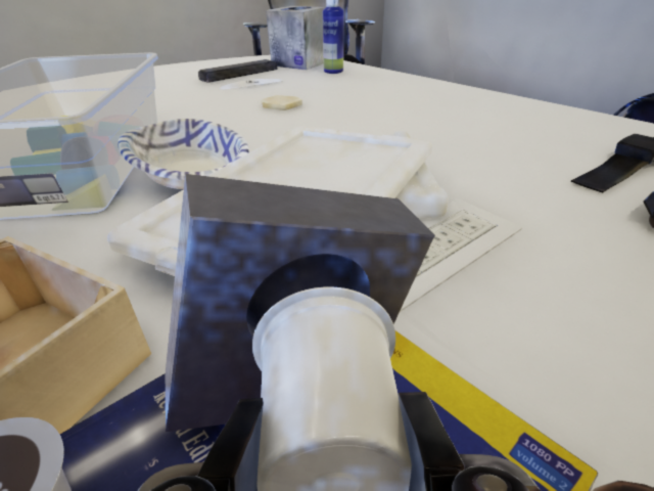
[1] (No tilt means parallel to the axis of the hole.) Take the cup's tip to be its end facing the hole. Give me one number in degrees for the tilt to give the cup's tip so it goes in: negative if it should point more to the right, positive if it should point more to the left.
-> +13°
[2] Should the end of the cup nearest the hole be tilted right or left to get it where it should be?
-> left
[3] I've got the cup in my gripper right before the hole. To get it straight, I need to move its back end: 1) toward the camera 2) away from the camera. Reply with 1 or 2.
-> 2
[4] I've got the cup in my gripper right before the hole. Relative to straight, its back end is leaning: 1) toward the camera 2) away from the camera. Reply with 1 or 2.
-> 1
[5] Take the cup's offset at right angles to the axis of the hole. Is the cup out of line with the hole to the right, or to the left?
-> left
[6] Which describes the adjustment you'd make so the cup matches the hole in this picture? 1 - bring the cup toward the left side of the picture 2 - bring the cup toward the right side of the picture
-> 2
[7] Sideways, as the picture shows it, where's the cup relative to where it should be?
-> Too far left
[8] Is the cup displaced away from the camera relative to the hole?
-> No
